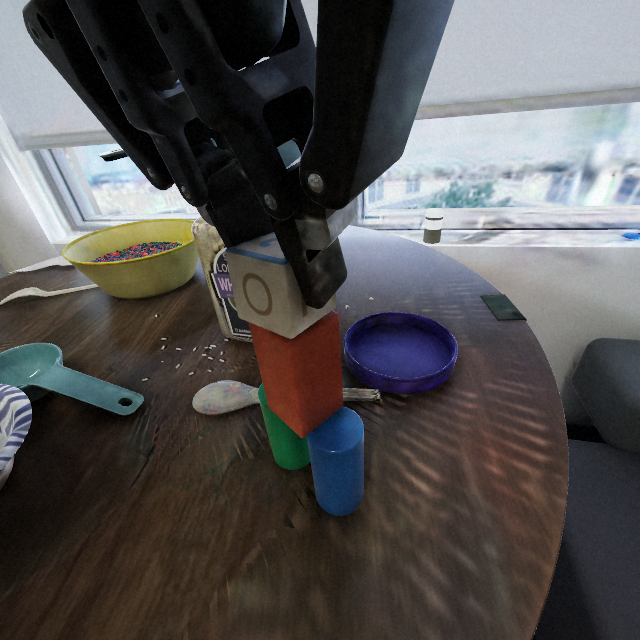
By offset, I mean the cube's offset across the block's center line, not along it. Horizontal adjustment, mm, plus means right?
1.7 mm
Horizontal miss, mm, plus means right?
-1.7 mm
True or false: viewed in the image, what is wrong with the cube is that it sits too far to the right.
False
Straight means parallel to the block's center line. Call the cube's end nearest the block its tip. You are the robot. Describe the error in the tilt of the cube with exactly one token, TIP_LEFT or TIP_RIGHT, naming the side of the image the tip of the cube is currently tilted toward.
TIP_LEFT
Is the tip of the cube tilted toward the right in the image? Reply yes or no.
no
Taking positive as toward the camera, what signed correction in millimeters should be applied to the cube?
-2.4 mm
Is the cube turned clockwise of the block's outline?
No.
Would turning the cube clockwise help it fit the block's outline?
Yes.
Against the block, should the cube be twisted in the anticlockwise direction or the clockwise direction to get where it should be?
clockwise
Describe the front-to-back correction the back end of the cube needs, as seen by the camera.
Leaning toward the camera
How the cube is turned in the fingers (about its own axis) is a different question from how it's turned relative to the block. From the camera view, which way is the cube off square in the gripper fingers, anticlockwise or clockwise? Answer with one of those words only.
anticlockwise
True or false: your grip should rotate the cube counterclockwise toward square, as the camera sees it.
False
